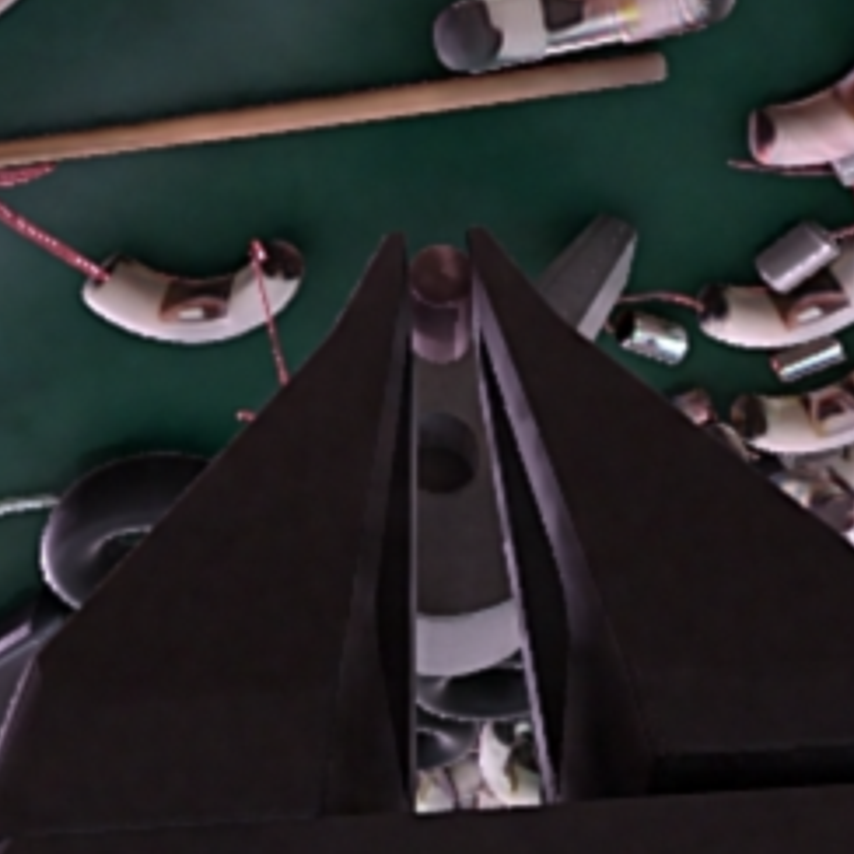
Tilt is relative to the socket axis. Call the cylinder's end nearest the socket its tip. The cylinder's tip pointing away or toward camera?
away

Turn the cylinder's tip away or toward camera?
toward

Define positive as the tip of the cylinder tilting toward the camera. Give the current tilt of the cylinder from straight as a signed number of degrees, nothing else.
-10

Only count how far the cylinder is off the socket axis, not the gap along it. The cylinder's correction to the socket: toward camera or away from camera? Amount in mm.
Toward camera, 5.1 mm.
